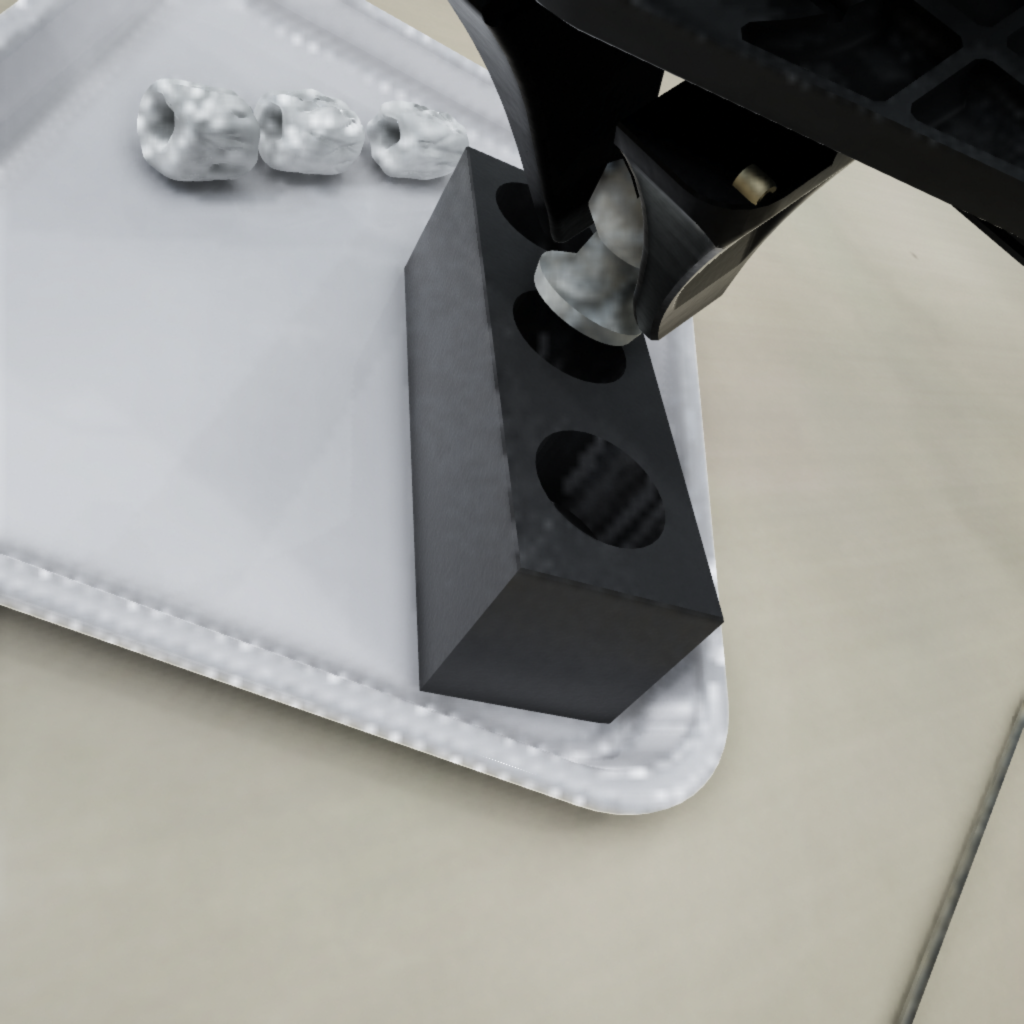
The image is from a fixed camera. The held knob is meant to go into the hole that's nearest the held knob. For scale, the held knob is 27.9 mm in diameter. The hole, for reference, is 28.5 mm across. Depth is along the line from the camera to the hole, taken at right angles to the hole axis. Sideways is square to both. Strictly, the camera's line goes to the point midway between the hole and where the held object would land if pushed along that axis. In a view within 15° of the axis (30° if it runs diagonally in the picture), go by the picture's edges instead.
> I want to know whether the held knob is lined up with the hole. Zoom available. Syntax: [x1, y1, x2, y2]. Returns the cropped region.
[490, 240, 710, 460]
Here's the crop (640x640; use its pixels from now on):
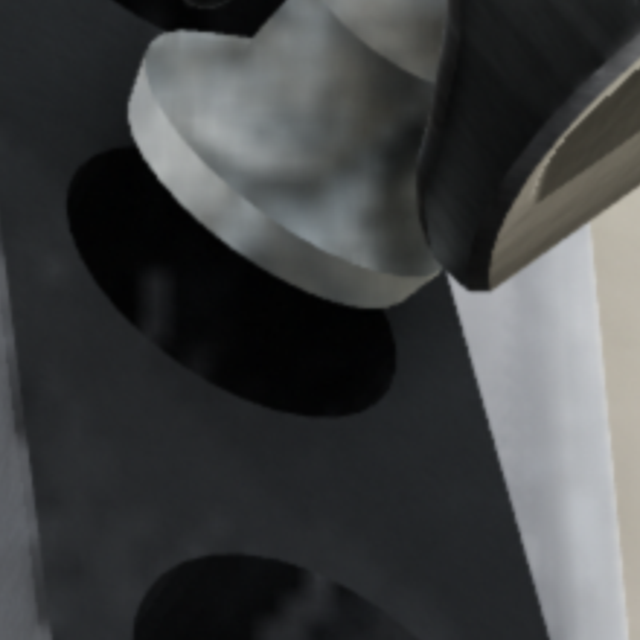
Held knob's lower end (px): (272,192)
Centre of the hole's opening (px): (234,278)
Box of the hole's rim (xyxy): [65, 146, 396, 417]
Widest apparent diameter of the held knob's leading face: 351 px
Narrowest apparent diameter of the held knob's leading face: 136 px
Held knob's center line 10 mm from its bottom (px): (346,88)
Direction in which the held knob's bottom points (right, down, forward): [-0.51, 0.65, 0.56]
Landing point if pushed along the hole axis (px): (249,226)
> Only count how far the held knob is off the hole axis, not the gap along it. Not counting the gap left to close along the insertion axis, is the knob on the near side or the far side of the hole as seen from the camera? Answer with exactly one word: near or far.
far
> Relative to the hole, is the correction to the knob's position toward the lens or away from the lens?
Toward the lens
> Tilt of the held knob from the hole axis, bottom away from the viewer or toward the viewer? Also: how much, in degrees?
6 deg toward
